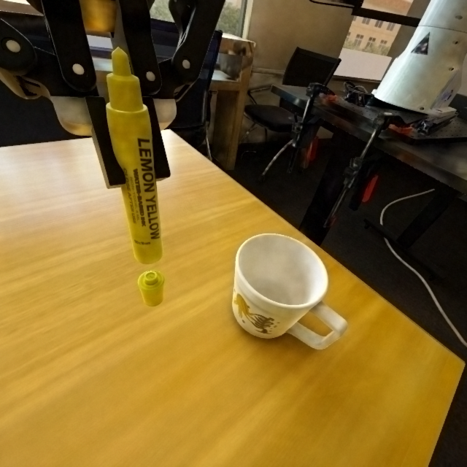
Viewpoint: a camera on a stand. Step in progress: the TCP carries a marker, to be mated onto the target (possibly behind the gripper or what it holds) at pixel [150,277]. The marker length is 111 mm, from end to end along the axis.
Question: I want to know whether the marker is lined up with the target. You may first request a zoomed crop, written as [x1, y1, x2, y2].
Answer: [100, 220, 200, 320]
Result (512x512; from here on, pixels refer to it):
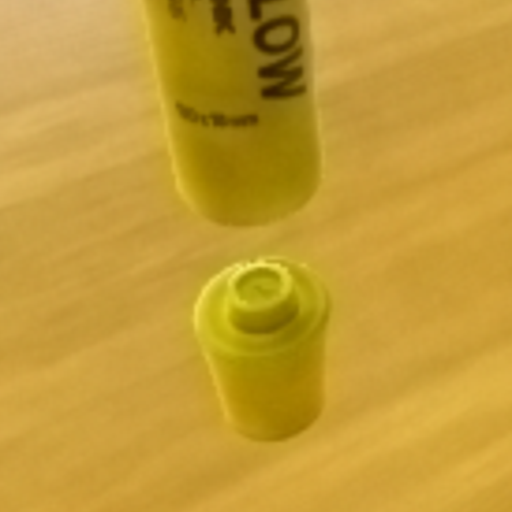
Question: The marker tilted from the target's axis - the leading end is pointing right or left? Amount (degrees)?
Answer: 1 deg right
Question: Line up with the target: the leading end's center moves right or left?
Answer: left
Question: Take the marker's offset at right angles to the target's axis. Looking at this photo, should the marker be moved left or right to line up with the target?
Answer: It should be moved left.
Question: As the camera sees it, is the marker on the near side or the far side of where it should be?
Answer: the far side
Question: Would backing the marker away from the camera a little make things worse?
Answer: Yes
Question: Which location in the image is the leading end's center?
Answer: [252, 177]
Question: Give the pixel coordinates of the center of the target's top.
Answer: [261, 293]
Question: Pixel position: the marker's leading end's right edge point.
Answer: [324, 166]
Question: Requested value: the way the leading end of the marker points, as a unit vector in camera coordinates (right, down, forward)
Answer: [-0.15, 0.72, 0.68]
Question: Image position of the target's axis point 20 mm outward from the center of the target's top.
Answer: [248, 202]
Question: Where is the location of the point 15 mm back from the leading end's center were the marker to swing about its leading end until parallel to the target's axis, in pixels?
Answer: [242, 97]
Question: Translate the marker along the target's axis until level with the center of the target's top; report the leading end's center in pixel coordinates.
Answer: [265, 274]
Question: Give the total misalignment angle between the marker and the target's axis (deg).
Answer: 1
